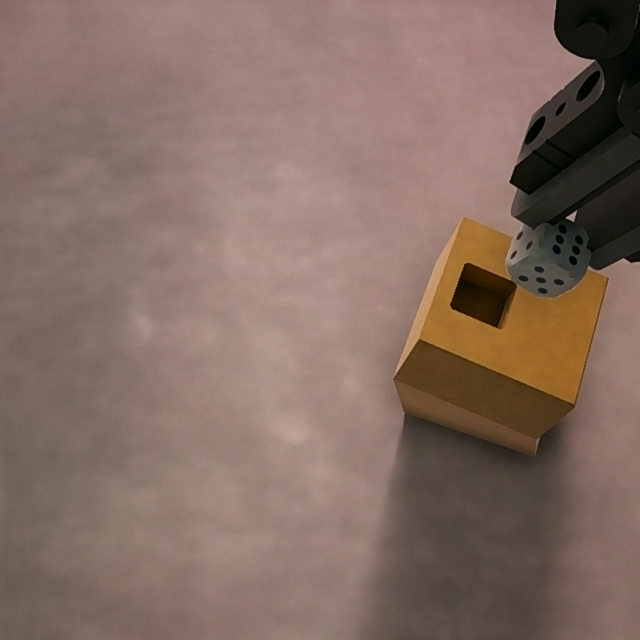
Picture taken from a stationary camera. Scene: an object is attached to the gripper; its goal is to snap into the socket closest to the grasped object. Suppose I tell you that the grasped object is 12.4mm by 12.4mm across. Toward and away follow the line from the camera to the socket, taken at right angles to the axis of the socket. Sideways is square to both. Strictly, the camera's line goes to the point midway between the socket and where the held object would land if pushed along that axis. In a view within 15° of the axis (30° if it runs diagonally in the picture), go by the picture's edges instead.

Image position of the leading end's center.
(529, 266)

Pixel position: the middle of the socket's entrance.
(484, 295)

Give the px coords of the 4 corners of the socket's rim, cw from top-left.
(465, 261), (518, 283), (503, 330), (448, 307)

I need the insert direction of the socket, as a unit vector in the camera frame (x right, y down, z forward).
[-0.17, 0.43, 0.89]

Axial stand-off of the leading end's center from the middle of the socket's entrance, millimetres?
24.9 mm

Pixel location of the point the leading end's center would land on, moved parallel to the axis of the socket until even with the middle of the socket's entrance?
(490, 317)

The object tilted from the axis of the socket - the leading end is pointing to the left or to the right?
left

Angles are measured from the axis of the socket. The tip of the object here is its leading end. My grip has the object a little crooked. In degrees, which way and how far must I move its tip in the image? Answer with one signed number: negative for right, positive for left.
-15°

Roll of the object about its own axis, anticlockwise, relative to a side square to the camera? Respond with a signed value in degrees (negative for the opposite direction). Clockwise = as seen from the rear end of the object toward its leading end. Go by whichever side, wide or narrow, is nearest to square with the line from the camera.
34

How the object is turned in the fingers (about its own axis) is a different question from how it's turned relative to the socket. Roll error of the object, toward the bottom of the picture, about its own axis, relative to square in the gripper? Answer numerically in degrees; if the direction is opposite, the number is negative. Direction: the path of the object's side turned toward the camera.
0

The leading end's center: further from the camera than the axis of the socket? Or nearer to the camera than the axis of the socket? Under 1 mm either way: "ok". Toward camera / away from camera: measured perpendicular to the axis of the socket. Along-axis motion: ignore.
nearer

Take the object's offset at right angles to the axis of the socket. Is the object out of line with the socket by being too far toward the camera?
Yes

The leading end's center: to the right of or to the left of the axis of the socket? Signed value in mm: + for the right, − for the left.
4.2

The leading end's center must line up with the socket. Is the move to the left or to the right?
left
